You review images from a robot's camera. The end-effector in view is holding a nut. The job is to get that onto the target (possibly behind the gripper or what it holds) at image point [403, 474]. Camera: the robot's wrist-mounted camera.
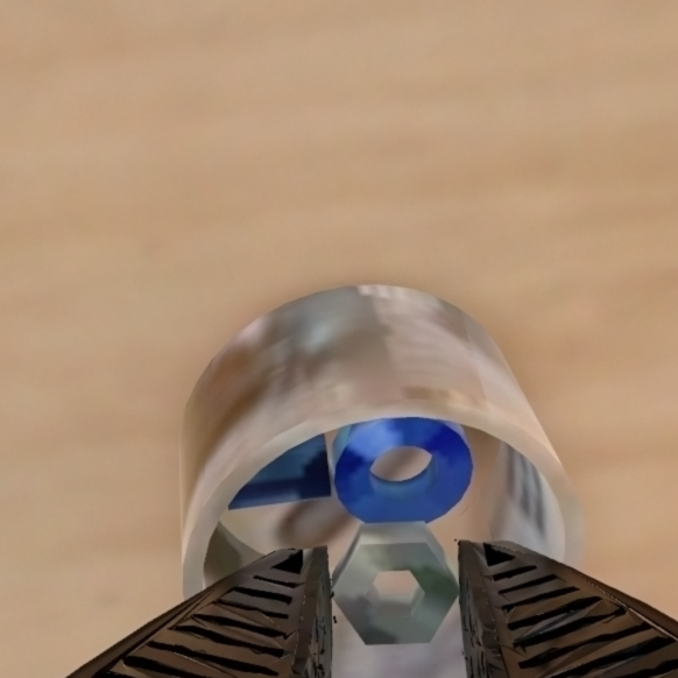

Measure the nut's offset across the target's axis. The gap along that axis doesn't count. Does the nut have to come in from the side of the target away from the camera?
No

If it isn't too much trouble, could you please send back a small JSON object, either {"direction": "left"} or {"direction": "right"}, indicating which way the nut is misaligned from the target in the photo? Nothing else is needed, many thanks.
{"direction": "left"}

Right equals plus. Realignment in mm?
3.2 mm

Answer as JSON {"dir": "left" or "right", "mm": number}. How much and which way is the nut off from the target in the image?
{"dir": "left", "mm": 3.2}

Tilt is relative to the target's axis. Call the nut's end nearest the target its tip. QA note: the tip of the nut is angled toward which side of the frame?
Right

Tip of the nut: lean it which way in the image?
Left

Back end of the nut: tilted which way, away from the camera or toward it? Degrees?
Toward the camera, 14.9°
